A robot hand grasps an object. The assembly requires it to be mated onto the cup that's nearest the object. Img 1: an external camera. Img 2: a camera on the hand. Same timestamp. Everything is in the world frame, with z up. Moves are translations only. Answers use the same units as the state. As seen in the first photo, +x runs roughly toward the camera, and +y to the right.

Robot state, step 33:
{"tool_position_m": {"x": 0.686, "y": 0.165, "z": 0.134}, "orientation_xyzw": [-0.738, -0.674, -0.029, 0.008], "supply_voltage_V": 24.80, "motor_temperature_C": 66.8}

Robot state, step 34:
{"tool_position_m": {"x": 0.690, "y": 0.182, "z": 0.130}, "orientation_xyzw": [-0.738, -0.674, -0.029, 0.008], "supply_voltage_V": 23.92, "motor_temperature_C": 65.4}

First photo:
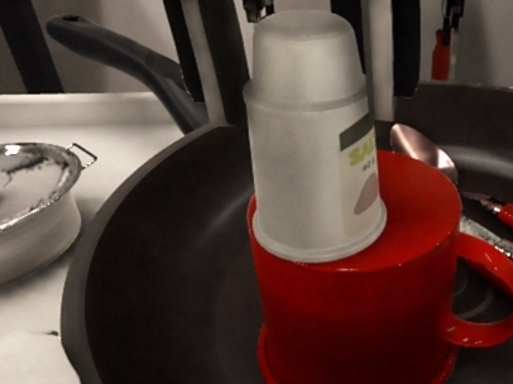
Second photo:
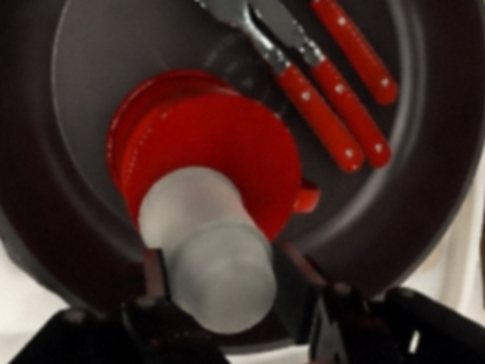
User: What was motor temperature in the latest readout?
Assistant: 65.4 C
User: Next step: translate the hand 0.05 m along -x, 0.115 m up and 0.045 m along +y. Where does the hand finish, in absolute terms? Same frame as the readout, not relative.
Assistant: {"x": 0.640, "y": 0.227, "z": 0.245}
